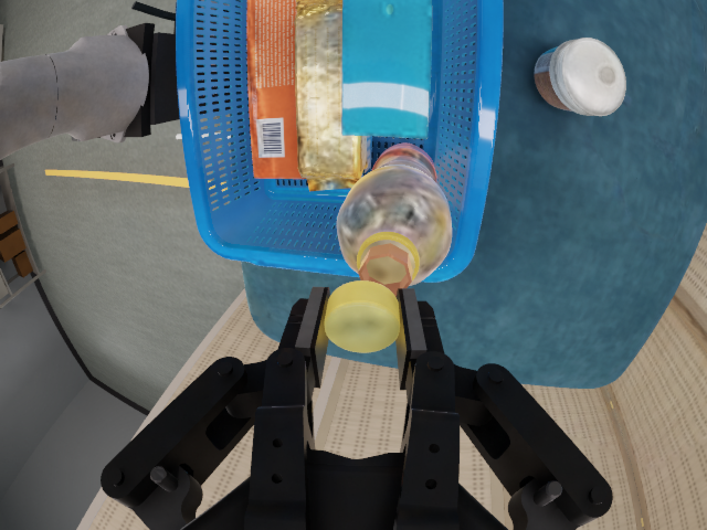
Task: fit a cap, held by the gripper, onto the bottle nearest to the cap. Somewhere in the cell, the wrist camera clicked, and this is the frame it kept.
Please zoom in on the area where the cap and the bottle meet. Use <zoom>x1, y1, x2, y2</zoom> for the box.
<zoom>300, 220, 460, 380</zoom>
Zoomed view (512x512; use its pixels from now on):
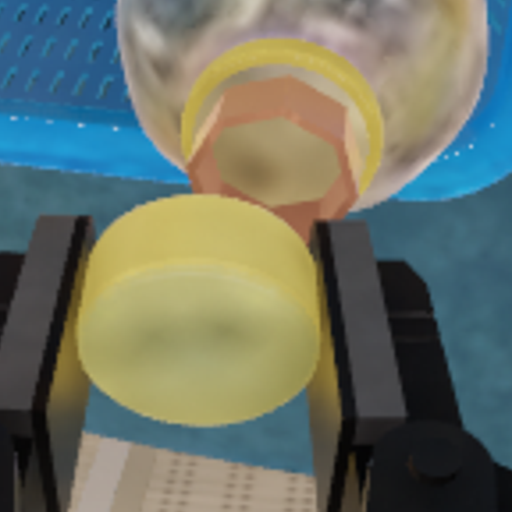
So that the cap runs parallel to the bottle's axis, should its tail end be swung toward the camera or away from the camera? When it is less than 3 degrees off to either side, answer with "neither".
Toward
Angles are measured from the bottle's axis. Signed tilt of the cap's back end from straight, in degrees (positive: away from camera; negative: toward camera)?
+4°
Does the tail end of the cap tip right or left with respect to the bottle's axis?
Right
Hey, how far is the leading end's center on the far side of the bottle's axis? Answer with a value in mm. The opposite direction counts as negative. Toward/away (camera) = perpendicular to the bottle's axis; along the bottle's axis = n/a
6.7
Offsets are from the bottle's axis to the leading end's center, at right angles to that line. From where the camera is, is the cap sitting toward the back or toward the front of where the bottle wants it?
back
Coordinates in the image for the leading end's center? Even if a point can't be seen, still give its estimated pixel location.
(202, 277)
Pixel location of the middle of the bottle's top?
(272, 183)
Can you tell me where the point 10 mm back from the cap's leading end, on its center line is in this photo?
(198, 334)
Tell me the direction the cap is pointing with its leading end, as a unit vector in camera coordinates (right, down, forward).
[0.07, -0.59, 0.80]
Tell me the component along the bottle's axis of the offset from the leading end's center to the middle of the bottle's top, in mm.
15.2 mm
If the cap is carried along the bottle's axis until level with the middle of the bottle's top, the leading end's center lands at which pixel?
(220, 212)
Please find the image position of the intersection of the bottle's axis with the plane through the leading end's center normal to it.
(258, 248)
